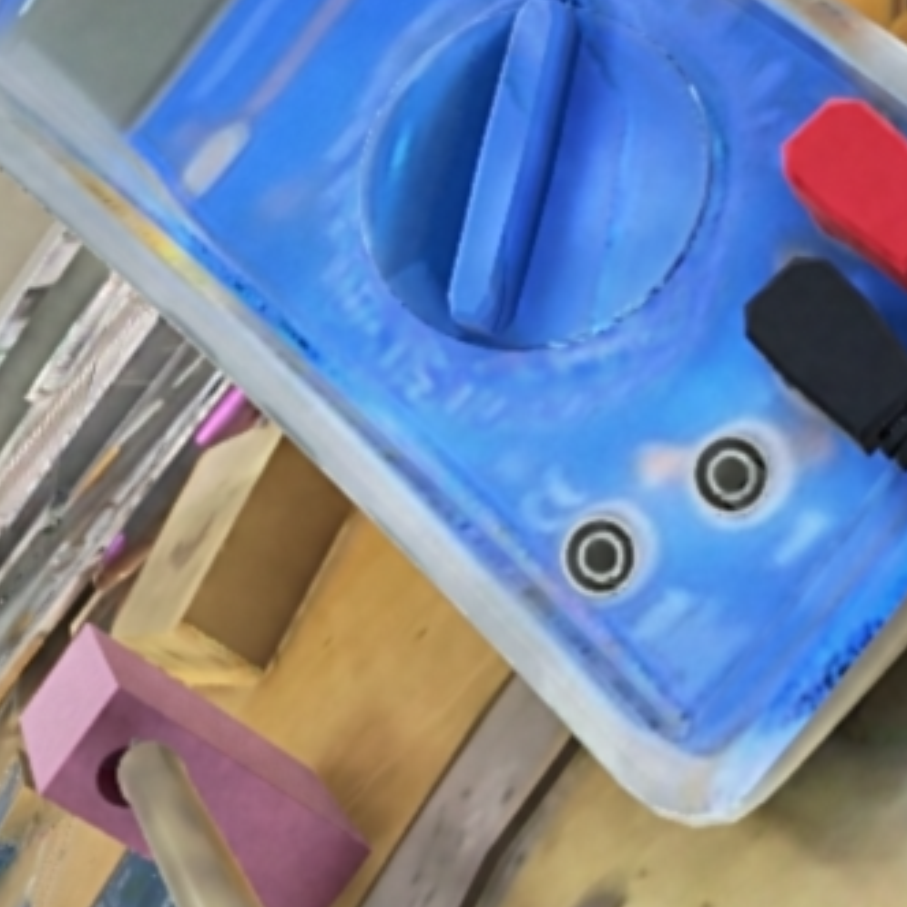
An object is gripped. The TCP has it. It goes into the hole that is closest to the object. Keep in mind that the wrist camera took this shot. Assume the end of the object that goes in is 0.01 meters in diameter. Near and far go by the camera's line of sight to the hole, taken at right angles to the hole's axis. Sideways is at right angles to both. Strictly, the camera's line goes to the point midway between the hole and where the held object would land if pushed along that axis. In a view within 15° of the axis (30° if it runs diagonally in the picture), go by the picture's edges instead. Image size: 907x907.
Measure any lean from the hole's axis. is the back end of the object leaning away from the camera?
no

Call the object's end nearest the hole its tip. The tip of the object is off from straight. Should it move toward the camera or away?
toward

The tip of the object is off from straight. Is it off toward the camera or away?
away

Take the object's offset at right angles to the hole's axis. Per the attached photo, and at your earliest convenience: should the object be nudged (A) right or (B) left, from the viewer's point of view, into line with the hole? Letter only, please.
B

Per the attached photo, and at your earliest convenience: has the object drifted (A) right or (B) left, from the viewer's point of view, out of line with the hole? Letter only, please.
A

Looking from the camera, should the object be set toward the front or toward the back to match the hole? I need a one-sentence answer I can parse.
It should be set toward the back.

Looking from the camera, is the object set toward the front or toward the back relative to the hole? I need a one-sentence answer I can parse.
It is set toward the front.

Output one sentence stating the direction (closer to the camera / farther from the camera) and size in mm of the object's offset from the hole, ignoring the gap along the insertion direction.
The object is 7 mm closer to the camera.
